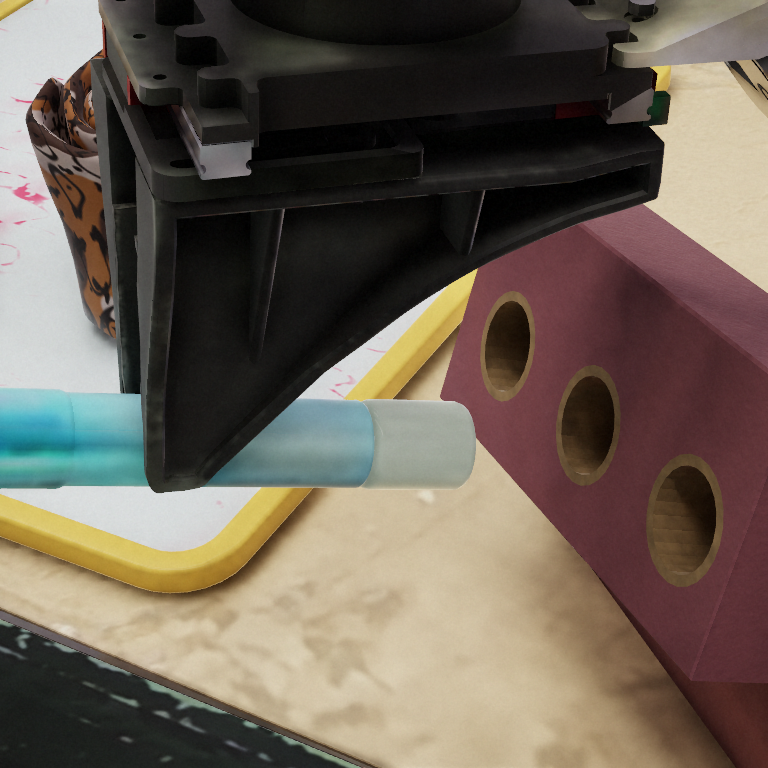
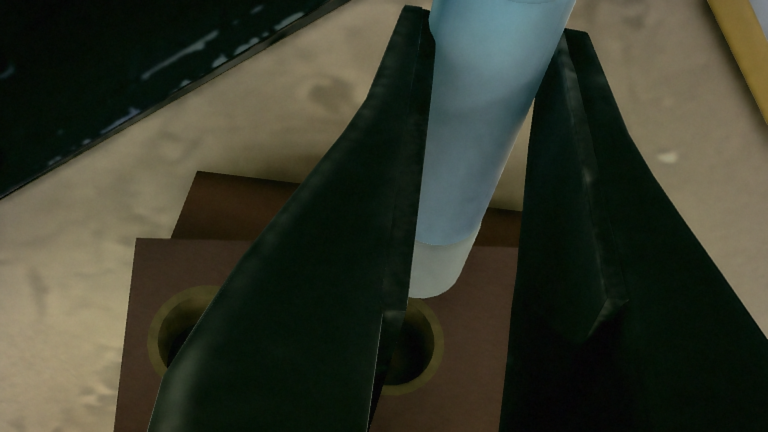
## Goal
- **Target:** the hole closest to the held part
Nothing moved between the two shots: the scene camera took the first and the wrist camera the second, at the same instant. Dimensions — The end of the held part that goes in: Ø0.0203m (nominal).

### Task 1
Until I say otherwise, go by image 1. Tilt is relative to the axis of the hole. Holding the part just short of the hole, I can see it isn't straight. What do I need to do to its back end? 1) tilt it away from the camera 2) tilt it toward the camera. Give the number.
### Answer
2

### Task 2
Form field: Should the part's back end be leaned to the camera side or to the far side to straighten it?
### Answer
The back end should be leaned 2° to the camera side.

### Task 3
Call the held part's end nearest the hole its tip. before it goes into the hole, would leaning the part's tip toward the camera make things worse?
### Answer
yes

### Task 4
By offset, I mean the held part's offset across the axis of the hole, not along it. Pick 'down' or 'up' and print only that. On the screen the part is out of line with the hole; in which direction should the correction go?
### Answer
up

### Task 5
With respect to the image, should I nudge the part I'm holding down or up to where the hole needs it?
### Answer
up

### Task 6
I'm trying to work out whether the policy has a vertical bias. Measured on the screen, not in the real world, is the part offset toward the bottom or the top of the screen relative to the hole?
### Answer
Bottom

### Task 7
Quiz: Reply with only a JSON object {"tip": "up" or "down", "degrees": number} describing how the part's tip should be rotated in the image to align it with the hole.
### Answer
{"tip": "down", "degrees": 4}

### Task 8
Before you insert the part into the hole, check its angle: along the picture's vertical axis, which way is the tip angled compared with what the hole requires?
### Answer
Up

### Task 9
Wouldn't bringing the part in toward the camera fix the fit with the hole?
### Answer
Yes

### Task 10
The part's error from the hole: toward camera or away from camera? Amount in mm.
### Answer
Away from camera, 6.8 mm.

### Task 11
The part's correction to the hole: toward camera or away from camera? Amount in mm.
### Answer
Toward camera, 6.8 mm.
